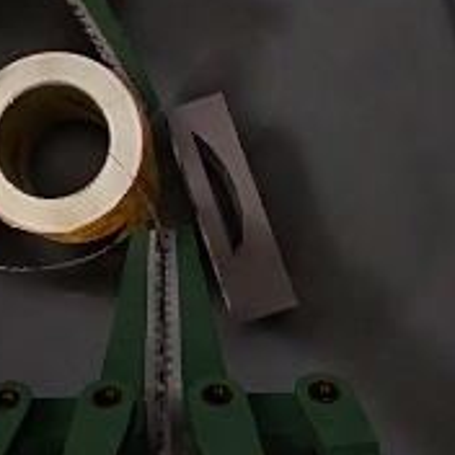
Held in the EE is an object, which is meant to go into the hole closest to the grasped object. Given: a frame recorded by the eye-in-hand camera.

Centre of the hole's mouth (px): [224, 191]
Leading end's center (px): [151, 231]
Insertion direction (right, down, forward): [0.09, 0.16, 0.98]
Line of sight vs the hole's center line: 8°
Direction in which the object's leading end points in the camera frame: [0.07, 0.08, 0.99]
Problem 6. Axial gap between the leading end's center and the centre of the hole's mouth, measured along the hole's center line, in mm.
Can't tell exactly from nearly end-on: roughly 12 to 39 mm. A side view would settle it.
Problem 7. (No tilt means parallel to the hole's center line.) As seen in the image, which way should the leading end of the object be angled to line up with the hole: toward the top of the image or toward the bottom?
bottom
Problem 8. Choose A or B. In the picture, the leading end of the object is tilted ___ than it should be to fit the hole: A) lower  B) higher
B
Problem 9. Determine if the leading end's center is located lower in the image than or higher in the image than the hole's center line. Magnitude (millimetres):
15.8 mm lower
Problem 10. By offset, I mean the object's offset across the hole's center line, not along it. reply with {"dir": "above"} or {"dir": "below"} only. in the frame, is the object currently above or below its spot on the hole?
{"dir": "below"}
